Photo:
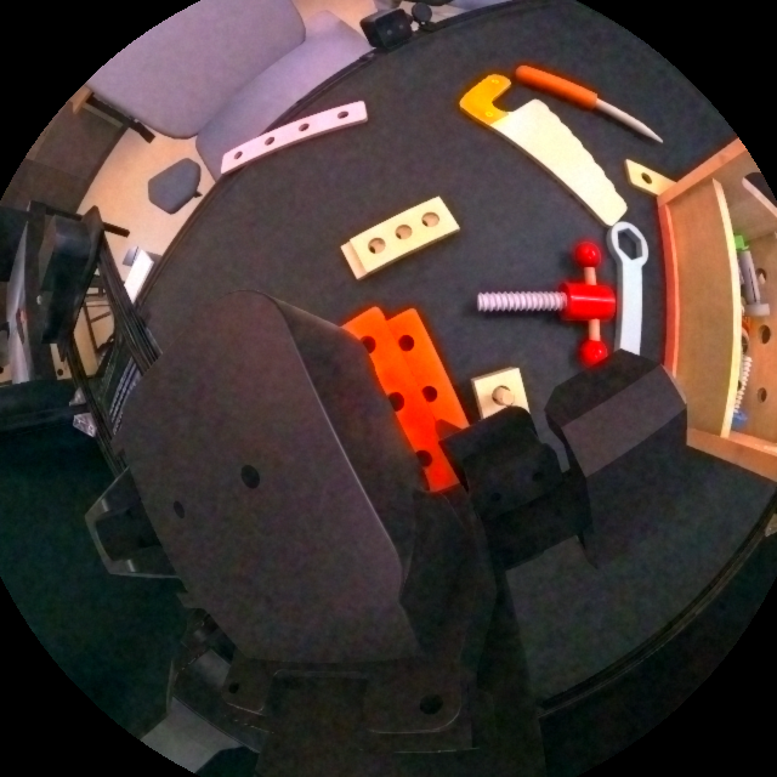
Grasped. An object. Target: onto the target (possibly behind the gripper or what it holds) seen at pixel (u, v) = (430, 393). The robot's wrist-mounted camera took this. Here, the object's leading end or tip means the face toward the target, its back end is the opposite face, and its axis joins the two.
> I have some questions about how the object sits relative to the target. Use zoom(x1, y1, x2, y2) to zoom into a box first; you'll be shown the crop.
zoom(200, 260, 540, 600)
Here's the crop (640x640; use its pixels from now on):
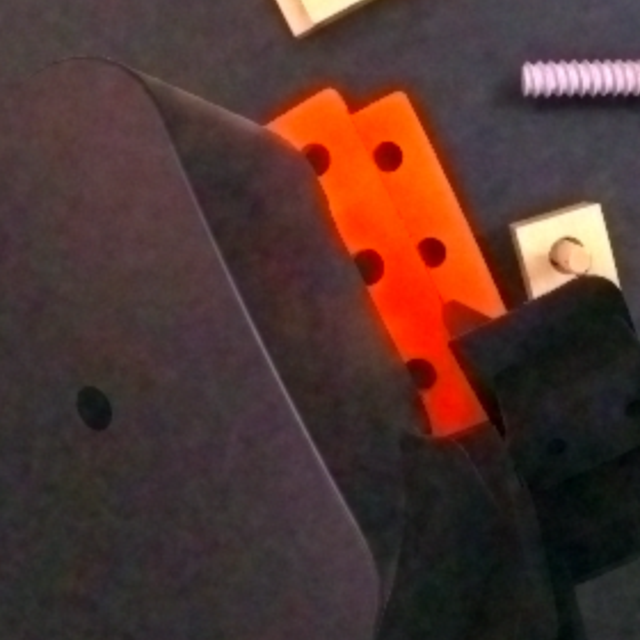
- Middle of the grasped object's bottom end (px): (372, 269)
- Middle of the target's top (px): (432, 251)
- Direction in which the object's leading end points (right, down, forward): [0.25, 0.01, 0.97]
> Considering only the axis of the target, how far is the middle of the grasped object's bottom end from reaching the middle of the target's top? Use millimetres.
Hard to tell from nearly end-on: probably 11 to 31 mm. A look from the side would help.
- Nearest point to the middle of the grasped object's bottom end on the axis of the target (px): (429, 260)
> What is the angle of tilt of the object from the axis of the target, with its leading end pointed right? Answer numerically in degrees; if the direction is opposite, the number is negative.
4
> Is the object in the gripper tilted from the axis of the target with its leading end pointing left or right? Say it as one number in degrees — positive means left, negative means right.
-4
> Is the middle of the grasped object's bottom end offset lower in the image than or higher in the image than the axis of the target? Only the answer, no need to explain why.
Lower
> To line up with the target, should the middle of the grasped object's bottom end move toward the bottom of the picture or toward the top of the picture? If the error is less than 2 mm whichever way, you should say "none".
Up
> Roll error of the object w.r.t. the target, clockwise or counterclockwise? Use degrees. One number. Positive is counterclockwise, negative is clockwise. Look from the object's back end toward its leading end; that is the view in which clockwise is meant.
2
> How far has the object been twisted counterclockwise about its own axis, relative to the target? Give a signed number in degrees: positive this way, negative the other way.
2
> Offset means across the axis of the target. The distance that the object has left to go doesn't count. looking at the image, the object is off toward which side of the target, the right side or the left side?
the left side
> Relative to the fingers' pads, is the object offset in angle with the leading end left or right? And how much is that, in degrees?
Unclear from this view: probably between 16 deg left and 12 deg right. I'd look again from closer, or from another side.
